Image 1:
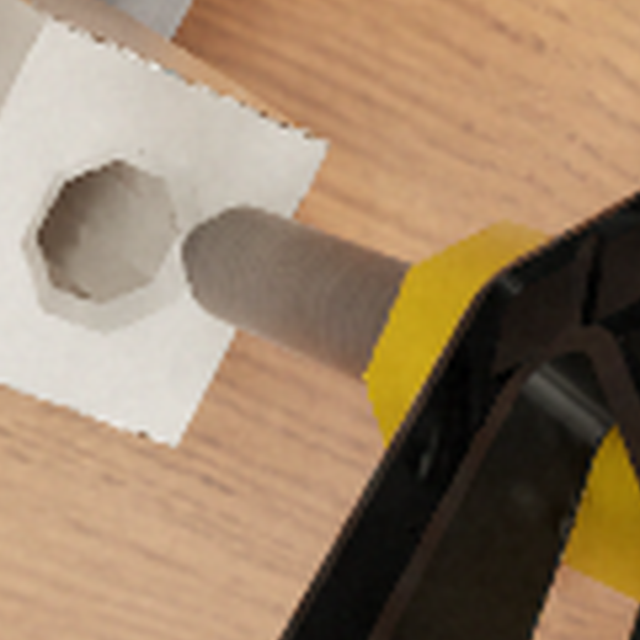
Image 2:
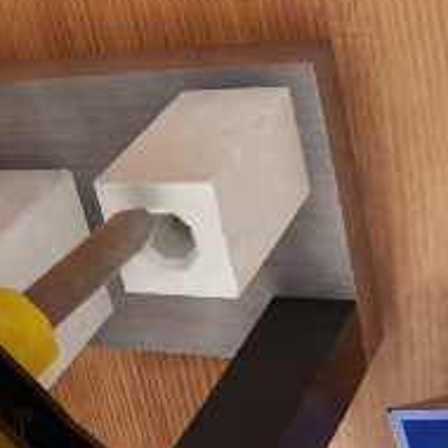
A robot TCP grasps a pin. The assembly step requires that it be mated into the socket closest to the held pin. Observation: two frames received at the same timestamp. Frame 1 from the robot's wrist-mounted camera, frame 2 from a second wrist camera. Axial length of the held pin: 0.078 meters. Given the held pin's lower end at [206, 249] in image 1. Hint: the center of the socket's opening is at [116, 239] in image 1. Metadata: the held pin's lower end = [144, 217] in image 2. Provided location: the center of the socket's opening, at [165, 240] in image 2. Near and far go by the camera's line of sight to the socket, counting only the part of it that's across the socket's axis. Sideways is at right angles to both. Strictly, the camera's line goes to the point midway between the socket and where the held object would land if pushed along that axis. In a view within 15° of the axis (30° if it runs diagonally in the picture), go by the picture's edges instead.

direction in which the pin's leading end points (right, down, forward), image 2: [0.63, -0.55, 0.55]

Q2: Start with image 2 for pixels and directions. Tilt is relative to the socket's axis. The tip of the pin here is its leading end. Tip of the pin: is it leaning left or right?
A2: Right.

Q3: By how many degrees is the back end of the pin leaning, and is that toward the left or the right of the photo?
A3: 6°, toward the left.
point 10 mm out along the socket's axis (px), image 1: [172, 286]
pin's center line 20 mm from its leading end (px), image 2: [78, 275]
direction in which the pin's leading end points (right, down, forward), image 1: [-0.57, -0.06, 0.82]
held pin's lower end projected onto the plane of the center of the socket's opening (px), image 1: [196, 242]
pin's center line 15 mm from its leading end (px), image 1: [312, 293]
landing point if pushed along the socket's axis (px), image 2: [148, 212]

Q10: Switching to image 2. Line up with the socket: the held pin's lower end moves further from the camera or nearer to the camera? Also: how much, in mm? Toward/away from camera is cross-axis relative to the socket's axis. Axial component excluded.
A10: further, 2.4 mm

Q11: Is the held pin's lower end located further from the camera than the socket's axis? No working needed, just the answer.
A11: no

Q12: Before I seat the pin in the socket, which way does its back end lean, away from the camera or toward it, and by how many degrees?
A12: Away from the camera, by 6 degrees.

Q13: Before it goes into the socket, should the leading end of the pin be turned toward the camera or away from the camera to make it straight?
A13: away

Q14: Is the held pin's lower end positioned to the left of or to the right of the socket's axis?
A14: left

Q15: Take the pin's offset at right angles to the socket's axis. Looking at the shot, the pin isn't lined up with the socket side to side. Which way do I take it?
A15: Right
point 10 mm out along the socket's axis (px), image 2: [141, 269]
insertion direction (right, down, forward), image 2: [0.53, -0.56, 0.63]
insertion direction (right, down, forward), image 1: [-0.51, -0.19, 0.84]

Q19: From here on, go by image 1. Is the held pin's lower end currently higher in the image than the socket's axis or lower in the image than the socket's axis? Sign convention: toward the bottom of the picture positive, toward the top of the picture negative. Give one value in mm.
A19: 1.4

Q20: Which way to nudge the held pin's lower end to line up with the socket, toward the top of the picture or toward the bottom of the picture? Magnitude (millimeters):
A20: up, 1.4 mm

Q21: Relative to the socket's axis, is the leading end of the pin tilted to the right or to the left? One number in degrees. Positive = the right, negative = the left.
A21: -4

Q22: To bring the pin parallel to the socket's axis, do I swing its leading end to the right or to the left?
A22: right
